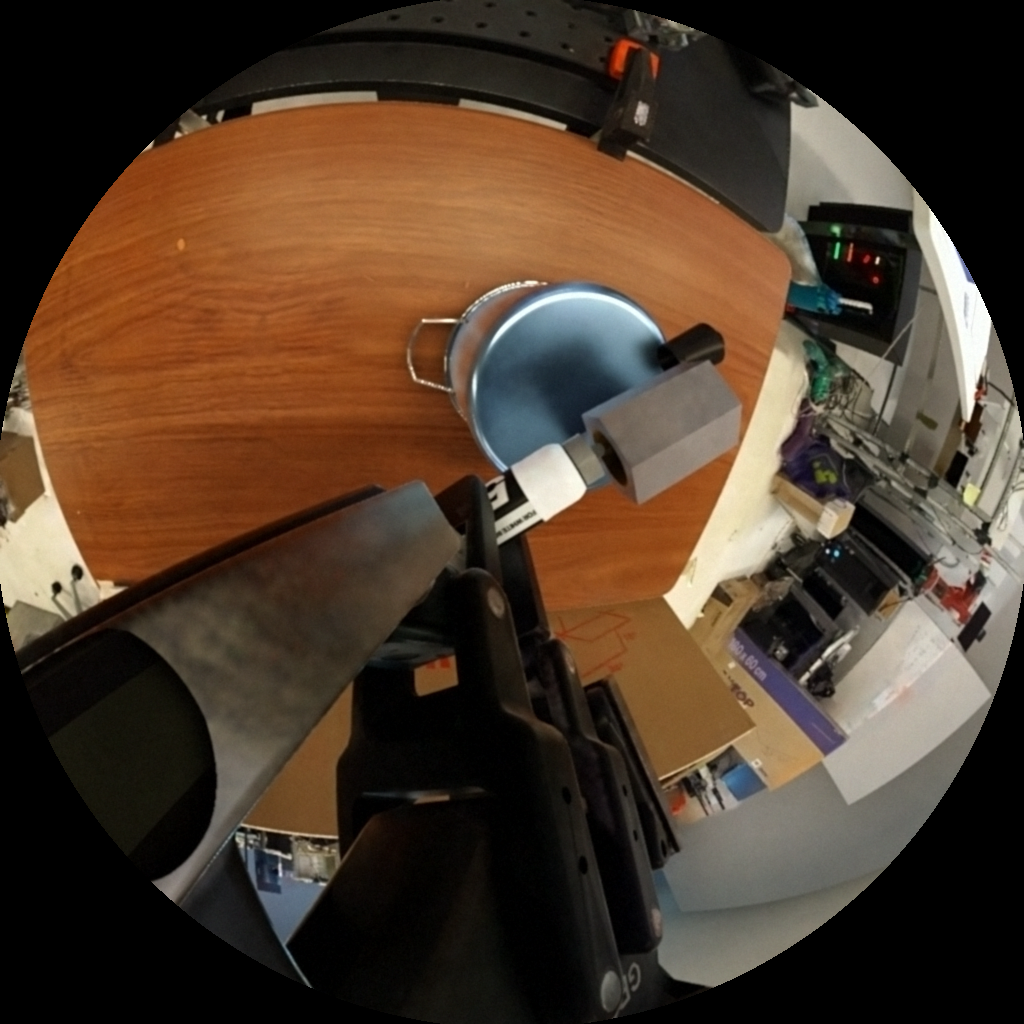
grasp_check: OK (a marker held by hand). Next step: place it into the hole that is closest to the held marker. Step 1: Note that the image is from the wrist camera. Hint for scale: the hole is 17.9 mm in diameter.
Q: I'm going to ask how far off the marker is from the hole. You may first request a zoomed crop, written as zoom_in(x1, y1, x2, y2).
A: zoom_in(420, 360, 650, 590)
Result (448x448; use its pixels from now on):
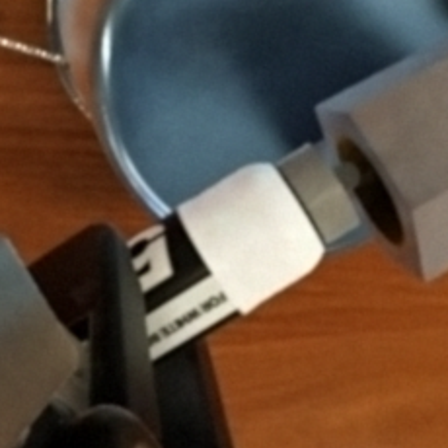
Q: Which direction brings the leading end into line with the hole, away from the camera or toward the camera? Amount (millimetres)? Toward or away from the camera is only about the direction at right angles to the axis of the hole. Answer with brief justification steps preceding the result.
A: Leading end at [357, 168], hole at [369, 191]
Gap along the axis ≈ 1.0 mm
Pushed straight in, it lands at [363, 165]
Its miss has a component of 7.8 px toward the camera
Scale that way ≈ 1.79 px/mm
Offset = 7.8 / 1.79 = 4.4 mm
So: 4.4 mm away
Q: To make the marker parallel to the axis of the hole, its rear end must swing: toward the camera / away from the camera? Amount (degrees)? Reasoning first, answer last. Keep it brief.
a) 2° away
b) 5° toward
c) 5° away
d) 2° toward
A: If it were straight, the marker would be seen about 76° from end-on
It's seen about 81° from end-on
Its rear end leans 81 - 76 = 5° away from the camera, so its leading end points toward the camera
So: b
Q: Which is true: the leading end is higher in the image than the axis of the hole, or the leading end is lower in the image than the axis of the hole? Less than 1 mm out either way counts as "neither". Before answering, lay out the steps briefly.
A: Leading end at [357, 168], hole at [369, 191]
Gap along the axis ≈ 1.0 mm
Pushed straight in, it lands at [363, 165]
Its miss has a component of 25.5 px up in the image
Scale that way ≈ 7.23 px/mm
Offset = 25.5 / 7.23 = 3.5 mm
So: Higher
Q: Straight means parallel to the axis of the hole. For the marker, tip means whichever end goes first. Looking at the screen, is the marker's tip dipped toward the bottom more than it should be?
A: No
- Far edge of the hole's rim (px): [356, 197]
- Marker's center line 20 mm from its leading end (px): [233, 246]
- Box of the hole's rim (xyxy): [336, 135, 404, 246]
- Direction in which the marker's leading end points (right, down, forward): [0.84, -0.52, -0.16]
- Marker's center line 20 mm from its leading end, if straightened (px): [229, 240]
